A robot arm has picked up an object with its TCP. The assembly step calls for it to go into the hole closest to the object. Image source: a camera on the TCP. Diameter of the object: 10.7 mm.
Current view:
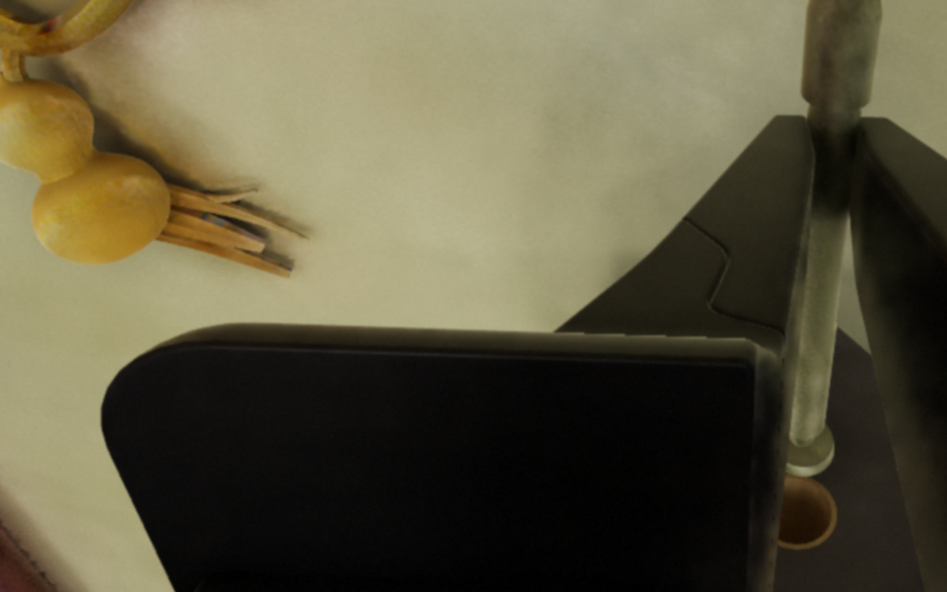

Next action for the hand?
Tilt the object's rear end 5° away from the viewer, pivoting on its leading end. Shift the object 1.5 mm toward the viewer. Then push it straight in.
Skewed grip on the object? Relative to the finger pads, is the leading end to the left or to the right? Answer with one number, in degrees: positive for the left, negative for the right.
0
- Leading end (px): (800, 453)
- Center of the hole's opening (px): (794, 509)
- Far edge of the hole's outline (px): (797, 478)
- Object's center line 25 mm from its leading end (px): (810, 351)
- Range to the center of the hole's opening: 16.0 cm
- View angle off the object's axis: 34°
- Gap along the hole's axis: 12.5 mm
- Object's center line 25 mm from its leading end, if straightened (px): (809, 340)
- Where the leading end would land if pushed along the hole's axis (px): (795, 502)
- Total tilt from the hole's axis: 5°
